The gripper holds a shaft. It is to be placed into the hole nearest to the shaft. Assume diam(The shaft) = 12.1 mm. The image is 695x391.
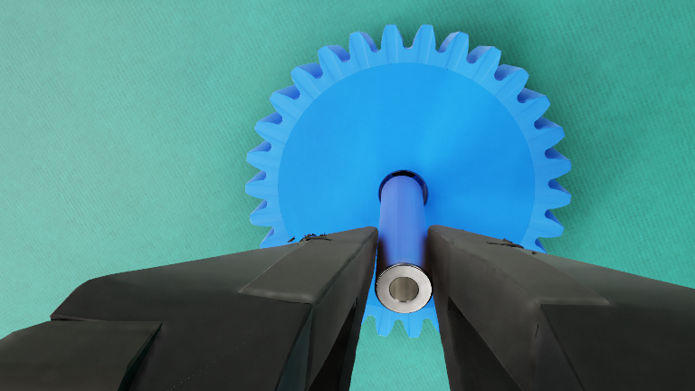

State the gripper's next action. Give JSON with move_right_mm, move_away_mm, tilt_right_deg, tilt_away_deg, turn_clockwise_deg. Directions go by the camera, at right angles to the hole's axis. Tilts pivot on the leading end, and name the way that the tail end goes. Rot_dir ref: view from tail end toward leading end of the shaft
{"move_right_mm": 0.4, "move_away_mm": 0.4, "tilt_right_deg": -1, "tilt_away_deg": -6, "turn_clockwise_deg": 0}
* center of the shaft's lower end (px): [401, 194]
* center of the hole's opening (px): [403, 194]
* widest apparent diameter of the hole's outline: 47 px
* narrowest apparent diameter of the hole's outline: 44 px
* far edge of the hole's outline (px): [402, 216]
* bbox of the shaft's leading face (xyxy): [381, 175, 422, 212]
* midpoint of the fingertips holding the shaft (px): [403, 245]
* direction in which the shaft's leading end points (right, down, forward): [0.09, -0.37, 0.93]
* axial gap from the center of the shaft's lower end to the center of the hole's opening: 2 mm
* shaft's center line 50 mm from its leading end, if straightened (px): [399, 259]
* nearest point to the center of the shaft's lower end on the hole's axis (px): [403, 195]
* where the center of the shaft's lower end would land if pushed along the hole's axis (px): [401, 192]
